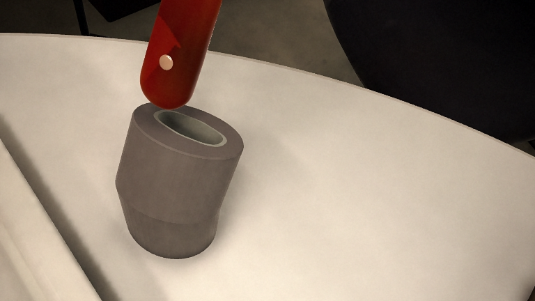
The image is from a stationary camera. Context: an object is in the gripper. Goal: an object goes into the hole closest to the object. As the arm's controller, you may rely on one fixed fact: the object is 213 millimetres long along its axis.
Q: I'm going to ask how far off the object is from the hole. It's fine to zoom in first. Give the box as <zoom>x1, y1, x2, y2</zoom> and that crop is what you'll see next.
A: <zoom>50, 0, 250, 200</zoom>
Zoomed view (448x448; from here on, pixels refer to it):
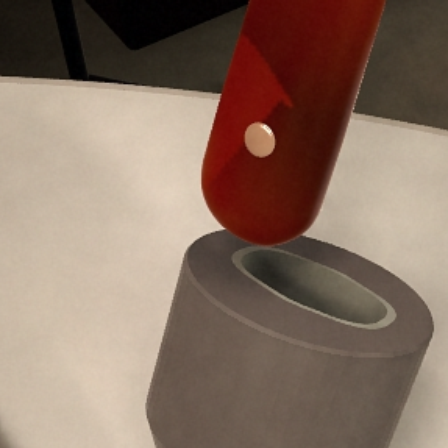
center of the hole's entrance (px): (314, 285)
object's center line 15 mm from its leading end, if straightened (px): (274, 142)
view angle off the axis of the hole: 66°
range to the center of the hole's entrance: 14.7 cm
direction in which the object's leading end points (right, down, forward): [-0.36, 0.84, 0.39]
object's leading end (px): (246, 238)
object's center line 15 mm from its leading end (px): (275, 142)
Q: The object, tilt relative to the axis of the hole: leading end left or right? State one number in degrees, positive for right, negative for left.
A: -1
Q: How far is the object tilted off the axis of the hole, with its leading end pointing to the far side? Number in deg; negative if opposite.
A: 0
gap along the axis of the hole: 4 mm
